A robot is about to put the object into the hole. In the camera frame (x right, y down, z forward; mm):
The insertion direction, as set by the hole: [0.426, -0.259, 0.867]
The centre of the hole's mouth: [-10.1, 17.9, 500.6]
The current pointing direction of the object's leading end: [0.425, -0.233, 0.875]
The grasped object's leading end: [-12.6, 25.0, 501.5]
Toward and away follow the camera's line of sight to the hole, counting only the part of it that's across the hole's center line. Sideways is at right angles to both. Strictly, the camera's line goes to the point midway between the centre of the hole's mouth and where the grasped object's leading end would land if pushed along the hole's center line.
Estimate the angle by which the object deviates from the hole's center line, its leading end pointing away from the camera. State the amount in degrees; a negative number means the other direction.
1
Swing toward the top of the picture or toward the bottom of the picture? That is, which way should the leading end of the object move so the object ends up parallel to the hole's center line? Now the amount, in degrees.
1° up
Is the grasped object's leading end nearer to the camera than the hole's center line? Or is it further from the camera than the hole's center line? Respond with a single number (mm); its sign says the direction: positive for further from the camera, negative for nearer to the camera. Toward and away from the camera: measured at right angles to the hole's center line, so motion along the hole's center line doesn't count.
6
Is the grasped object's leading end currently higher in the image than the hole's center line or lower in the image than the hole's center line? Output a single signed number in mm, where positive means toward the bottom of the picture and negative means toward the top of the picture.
5
